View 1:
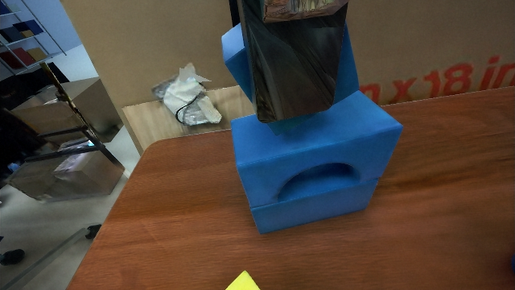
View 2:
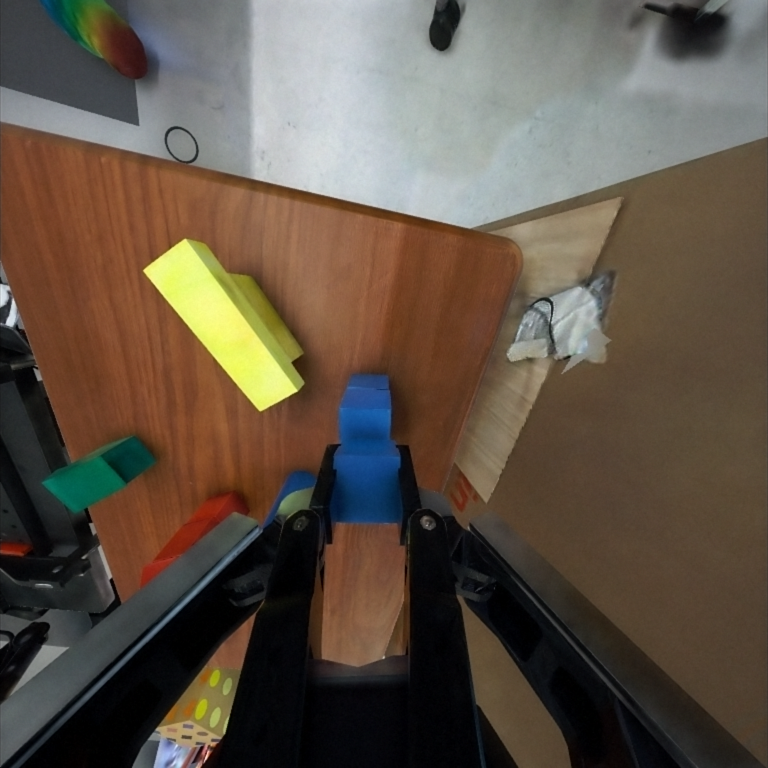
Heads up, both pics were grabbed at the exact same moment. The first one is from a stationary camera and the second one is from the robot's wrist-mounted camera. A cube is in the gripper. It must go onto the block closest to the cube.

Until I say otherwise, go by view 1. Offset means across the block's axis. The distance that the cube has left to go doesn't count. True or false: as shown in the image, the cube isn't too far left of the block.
False
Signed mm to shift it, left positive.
-1.7 mm
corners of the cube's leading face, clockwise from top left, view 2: (343, 438), (395, 439), (393, 493), (341, 492)
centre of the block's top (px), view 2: (364, 454)
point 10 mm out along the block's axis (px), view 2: (363, 465)
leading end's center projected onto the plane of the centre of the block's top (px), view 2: (369, 453)
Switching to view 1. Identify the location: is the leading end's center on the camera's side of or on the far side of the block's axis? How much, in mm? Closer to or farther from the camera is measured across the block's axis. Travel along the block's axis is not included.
far side, 2.7 mm
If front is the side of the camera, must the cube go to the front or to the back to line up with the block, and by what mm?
To the front, 2.7 mm.
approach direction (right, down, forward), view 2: [-0.01, -0.36, 0.93]
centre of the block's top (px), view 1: (306, 122)
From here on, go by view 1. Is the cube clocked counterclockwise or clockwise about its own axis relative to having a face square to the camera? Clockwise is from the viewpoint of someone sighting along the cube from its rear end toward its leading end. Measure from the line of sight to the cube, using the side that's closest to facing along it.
counterclockwise
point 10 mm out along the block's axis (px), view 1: (306, 100)
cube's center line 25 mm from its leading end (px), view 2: (367, 485)
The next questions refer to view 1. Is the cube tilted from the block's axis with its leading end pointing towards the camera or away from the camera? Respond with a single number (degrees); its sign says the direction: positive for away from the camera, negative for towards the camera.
6
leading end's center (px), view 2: (368, 465)
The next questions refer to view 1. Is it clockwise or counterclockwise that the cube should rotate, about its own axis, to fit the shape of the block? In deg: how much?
0°
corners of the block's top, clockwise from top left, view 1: (229, 119), (358, 88), (406, 126), (235, 167)
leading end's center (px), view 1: (301, 94)
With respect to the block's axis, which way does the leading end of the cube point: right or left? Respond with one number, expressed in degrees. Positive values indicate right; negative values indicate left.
20
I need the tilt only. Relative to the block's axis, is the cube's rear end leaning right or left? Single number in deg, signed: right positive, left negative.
-20
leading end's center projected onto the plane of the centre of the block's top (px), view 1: (301, 118)
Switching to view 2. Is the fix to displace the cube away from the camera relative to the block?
Yes
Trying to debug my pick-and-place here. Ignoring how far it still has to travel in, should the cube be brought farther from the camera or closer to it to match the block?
Farther
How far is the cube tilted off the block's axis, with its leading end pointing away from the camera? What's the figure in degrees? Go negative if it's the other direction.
21
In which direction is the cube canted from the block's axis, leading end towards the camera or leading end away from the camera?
away
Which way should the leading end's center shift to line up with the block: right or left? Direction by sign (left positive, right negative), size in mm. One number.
3.1
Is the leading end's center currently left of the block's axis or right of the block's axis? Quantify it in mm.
right, 3.1 mm
